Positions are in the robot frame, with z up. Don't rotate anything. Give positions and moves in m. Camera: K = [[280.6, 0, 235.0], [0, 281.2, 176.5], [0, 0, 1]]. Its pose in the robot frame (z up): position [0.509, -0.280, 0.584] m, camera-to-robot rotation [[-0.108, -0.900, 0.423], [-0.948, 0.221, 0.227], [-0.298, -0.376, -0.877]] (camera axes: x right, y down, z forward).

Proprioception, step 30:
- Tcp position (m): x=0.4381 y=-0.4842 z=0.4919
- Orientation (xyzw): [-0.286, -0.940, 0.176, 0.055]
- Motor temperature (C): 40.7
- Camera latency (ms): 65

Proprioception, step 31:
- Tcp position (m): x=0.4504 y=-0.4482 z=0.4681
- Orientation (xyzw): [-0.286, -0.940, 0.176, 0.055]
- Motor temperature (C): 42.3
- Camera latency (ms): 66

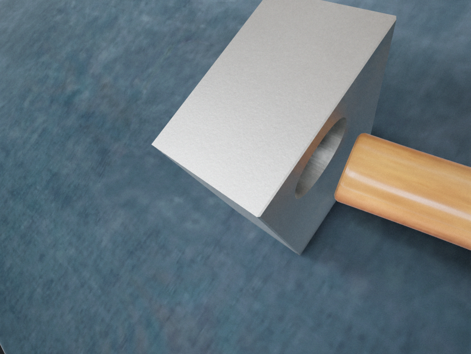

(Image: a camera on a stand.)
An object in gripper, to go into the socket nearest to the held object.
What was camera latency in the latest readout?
66 ms
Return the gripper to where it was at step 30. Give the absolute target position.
x=0.4381 y=-0.4842 z=0.4919
